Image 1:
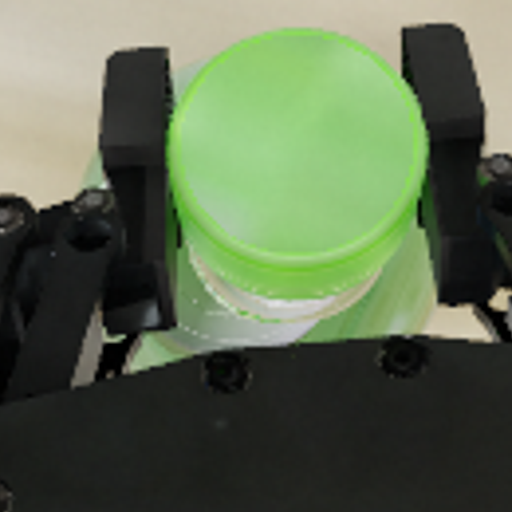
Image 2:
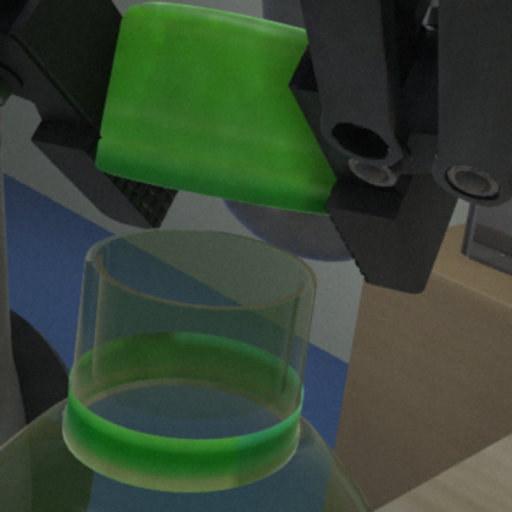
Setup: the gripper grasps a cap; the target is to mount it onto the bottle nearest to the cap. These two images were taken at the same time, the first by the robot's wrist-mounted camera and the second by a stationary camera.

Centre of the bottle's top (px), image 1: (296, 227)
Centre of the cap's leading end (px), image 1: (296, 184)
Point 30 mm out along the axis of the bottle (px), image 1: (319, 216)
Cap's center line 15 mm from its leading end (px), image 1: (293, 147)
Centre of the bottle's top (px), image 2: (205, 266)
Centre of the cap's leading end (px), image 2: (236, 192)
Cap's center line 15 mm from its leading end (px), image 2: (258, 59)
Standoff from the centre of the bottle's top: 8 mm
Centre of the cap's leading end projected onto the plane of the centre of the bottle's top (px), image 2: (228, 255)
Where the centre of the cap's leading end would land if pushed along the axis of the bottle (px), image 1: (291, 188)

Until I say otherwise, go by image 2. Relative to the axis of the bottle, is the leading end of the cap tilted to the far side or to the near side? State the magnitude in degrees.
Near side, 13°

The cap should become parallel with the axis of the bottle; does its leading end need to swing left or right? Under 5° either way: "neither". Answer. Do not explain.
neither

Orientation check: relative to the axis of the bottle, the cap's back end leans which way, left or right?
Right

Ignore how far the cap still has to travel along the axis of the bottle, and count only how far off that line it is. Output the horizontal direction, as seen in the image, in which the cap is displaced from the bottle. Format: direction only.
right

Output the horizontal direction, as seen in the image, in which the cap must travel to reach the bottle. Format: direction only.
left

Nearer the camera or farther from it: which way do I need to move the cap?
Nearer the camera.

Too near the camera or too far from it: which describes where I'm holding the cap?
Too far from it.
